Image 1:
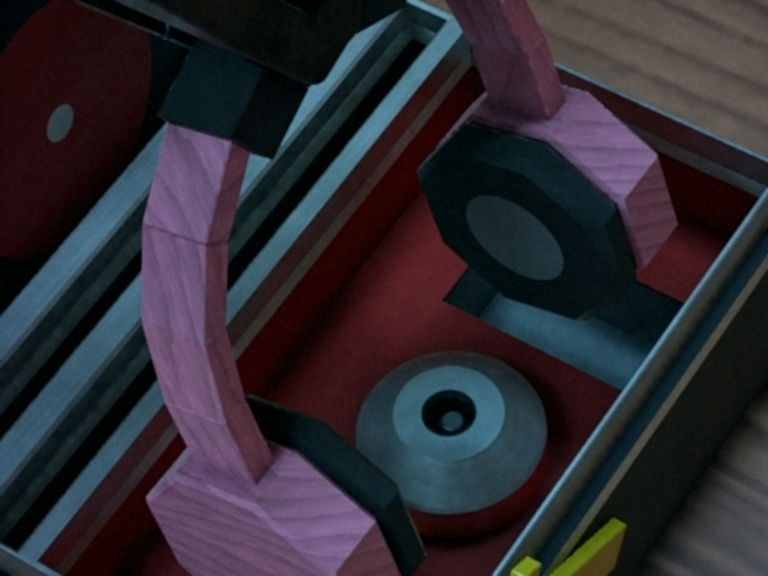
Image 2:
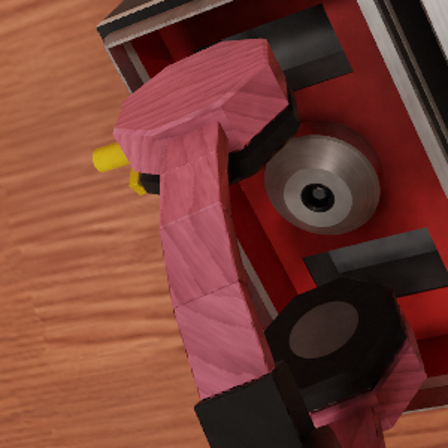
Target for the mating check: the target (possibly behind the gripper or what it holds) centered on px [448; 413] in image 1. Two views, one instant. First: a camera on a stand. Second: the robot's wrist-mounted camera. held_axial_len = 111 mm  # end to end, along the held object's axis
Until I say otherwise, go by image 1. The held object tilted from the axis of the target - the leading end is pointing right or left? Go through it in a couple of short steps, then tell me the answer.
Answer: Leading end at [452, 432]
50 mm back along its center line: [378, 251]
If it were straight, that would be at [434, 282]
The difference has a component of 51.6 px left
At about 5.64 px/mm, that's 51.6 / 5.64 = 9.1 mm
Its back end leans asin(9.1 / 50) = 10° that way, so its leading end points right
Answer: right
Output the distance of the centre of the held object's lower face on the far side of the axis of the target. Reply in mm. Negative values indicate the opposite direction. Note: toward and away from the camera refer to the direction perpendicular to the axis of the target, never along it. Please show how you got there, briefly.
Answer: Image 1: leading end at [452, 432], target at [448, 413]
Image 2: leading end at [274, 202], target at [317, 197]
Let g be the gap along the axis, d the offset away from image 1's camera, and s the offset to the right in image 1
s ≈ 0.2 mm
In image 1 it looks -3.8 mm out along the axis: 0.54 g + 0.84 d = -3.8
In image 2 it looks -12.1 mm across the axis (right is positive): 0.98 d - 0.22 s = -12.1
Solving: g = 12.1 mm, d = -12.3 mm
Answer: -12.3
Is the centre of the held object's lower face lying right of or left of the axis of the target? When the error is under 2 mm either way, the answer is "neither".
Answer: neither
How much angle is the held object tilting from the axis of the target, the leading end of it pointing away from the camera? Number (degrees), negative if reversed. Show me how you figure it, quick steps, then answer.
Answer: Leading end at [452, 432]
50 mm back along its center line: [378, 251]
If it were straight, that would be at [434, 282]
The difference has a component of 43.5 px away from the camera
At about 4.6 px/mm, that's 43.5 / 4.6 = 9.5 mm
Its back end leans asin(9.5 / 50) = 11° that way, so its leading end points towards the camera
Answer: -11
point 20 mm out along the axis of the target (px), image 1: [442, 357]
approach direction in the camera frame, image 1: [0.08, 0.57, 0.82]
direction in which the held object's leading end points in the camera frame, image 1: [0.28, 0.68, 0.68]
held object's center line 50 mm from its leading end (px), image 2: [281, 306]
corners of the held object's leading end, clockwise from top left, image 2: [161, 67], [227, 37], [375, 323], [315, 347]
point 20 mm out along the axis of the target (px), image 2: [306, 236]
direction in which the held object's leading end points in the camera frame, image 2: [-0.01, -0.31, 0.95]
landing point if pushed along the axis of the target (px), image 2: [282, 179]
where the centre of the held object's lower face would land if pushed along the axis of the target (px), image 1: [456, 466]
